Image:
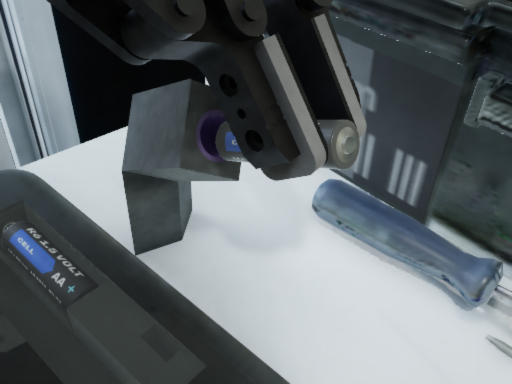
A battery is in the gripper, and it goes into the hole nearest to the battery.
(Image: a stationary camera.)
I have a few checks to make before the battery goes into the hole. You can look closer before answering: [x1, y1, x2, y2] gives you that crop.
[170, 80, 270, 180]
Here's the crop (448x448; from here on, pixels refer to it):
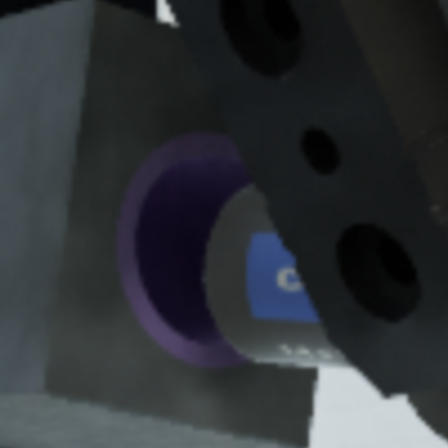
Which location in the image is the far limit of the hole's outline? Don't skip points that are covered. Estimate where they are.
(287, 242)
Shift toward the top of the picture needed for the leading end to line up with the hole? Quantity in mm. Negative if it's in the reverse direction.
2
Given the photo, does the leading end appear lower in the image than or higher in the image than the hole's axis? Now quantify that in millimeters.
Lower, 2 mm
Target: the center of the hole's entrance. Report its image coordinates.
(213, 250)
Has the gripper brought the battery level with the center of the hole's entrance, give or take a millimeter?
No
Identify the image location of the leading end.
(266, 271)
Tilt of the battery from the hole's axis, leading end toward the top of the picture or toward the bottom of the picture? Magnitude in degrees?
Up, 5 degrees
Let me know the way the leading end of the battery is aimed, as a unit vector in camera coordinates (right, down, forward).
[-0.71, -0.10, 0.69]
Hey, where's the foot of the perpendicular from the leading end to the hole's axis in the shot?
(250, 246)
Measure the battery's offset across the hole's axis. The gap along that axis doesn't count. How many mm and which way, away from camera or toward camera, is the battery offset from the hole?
1 mm away from the camera.
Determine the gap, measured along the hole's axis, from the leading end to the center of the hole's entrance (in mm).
5 mm
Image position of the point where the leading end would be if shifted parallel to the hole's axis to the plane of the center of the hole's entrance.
(229, 275)
